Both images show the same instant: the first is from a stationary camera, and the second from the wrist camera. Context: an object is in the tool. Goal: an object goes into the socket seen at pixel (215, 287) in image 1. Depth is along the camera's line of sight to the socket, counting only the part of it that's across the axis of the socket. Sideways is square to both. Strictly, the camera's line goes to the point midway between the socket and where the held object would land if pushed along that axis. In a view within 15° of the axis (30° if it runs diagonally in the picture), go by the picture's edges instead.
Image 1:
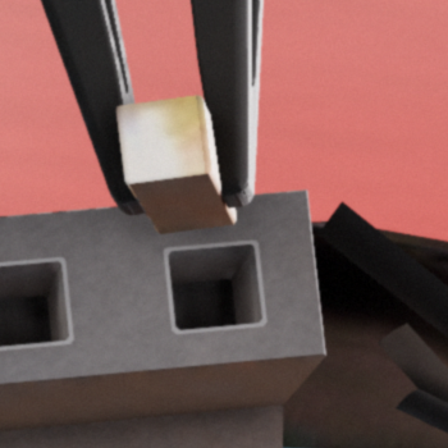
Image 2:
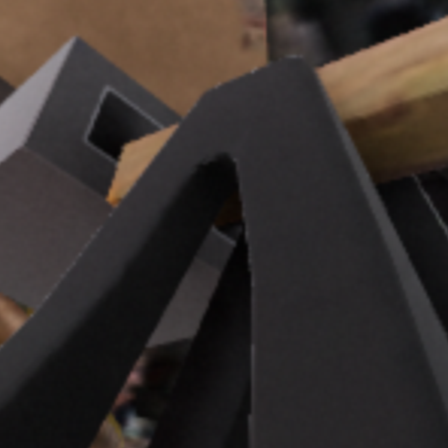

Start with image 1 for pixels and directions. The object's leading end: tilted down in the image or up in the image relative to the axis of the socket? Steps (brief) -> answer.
Leading end at [192, 193]
30 mm back along its center line: [175, 160]
If it were straight, that would be at [216, 151]
The difference has a component of 9.9 px down in the image
At about 7.64 px/mm, that's 9.9 / 7.64 = 1.3 mm
Its back end leans asin(1.3 / 30) = 2° that way, so its leading end points up in the image
So: Up
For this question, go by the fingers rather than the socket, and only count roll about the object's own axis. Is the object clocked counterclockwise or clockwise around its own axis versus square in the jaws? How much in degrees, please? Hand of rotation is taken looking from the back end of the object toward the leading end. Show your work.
Across its leading end, its midline runs from [152, 198] to [233, 188]
Square in the fingers, that would run from [152, 200] to [233, 187]
So it's rolled about 2° clockwise
So: 2 degrees clockwise
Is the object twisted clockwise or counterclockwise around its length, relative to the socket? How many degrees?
1 degree counterclockwise
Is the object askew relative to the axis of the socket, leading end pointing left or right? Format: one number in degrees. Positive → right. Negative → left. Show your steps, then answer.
Leading end at [192, 193]
30 mm back along its center line: [175, 160]
If it were straight, that would be at [216, 151]
The difference has a component of 40.5 px left
At about 7.74 px/mm, that's 40.5 / 7.74 = 5.2 mm
Its back end leans asin(5.2 / 30) = 10° that way, so its leading end points right
So: 10
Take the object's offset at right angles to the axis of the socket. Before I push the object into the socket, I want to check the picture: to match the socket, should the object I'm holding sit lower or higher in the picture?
lower
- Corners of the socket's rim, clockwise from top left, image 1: [167, 251], [254, 243], [262, 322], [176, 330]
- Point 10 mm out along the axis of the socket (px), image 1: [223, 274]
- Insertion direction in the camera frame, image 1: [-0.13, 0.13, 0.98]
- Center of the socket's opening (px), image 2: [127, 135]
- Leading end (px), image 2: [140, 193]
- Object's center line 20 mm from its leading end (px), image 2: [257, 154]
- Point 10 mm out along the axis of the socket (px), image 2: [167, 109]
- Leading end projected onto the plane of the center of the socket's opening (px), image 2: [117, 205]
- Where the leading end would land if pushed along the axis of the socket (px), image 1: [188, 201]
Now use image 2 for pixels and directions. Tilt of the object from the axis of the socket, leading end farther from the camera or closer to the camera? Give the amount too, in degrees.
7 degrees closer
